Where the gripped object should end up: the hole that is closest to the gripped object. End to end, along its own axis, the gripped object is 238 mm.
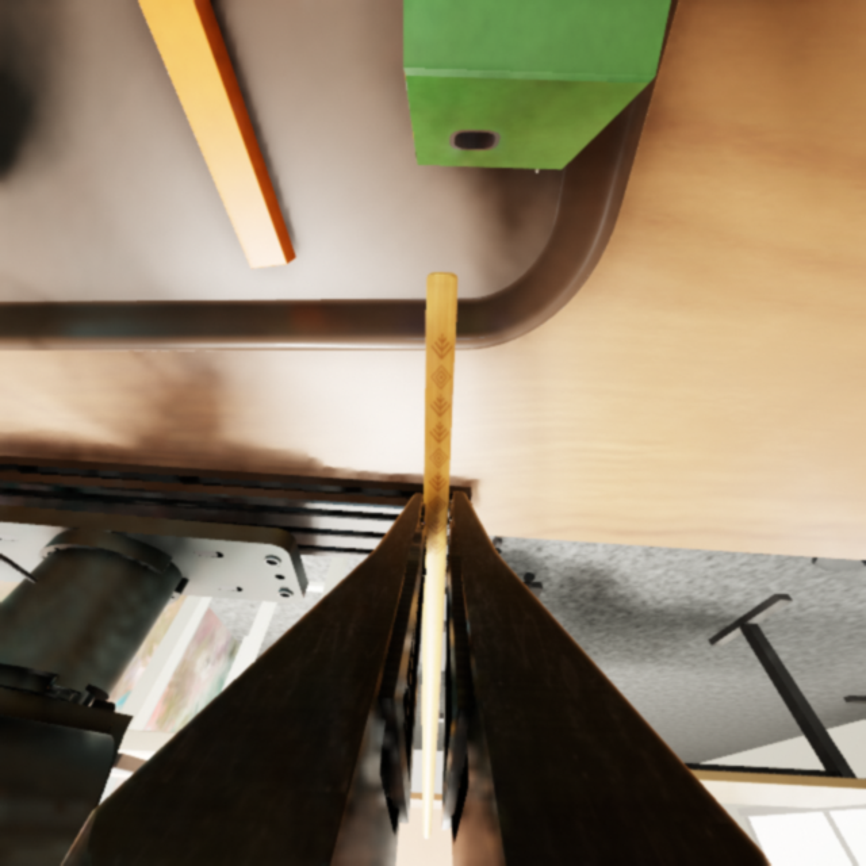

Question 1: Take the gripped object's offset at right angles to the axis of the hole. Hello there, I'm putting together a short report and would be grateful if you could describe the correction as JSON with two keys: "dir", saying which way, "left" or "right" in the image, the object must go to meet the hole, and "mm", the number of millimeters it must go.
{"dir": "right", "mm": 5.3}
